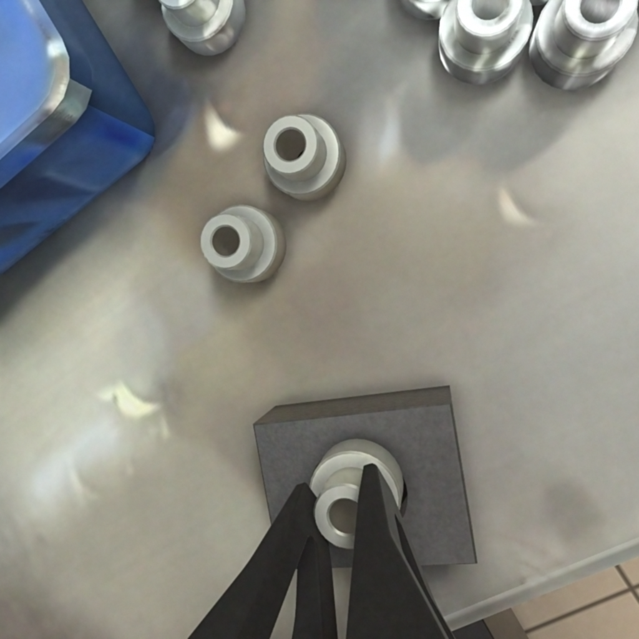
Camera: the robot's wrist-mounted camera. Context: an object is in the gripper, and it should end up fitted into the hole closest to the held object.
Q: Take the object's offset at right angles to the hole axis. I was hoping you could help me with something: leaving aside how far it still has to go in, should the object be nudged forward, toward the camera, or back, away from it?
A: back
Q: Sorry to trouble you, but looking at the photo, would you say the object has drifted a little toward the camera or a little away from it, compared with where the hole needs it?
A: toward
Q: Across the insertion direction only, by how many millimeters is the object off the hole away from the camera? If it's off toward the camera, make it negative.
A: -5.3 mm
